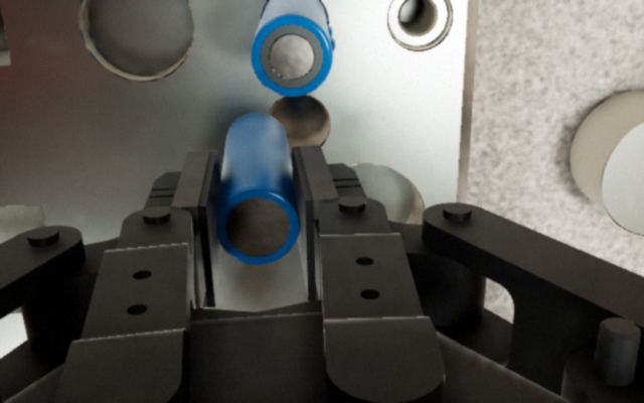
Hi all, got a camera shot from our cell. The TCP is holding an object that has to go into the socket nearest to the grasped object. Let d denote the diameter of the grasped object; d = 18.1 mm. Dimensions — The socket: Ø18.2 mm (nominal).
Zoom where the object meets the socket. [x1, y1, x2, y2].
[150, 30, 390, 270]
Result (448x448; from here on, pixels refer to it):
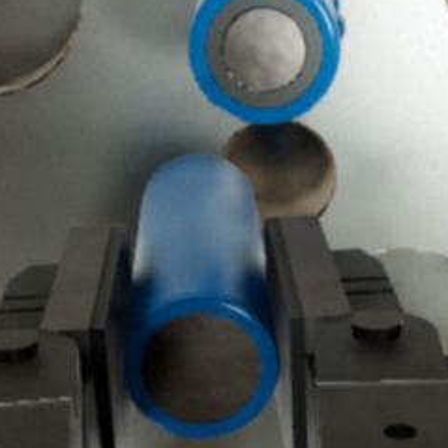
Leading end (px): (199, 207)
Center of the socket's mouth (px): (276, 176)
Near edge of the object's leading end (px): (203, 152)
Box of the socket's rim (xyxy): [219, 120, 333, 230]
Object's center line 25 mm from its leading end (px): (199, 258)
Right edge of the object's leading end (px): (255, 212)
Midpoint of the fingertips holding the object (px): (199, 312)
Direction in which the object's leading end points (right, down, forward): [-0.09, -0.37, 0.92]
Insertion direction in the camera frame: [-0.03, -0.39, 0.92]
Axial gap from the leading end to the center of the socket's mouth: 2 mm
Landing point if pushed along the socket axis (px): (199, 203)
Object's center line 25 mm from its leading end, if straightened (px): (189, 261)
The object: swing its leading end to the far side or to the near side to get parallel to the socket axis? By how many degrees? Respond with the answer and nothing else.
1.3° to the near side
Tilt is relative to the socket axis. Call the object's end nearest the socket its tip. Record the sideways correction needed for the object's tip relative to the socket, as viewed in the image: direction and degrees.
Right, 3.2°
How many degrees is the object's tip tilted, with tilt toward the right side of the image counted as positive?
-3.2°
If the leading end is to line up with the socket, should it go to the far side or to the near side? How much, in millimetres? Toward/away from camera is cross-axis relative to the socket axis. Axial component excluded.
6 mm to the near side
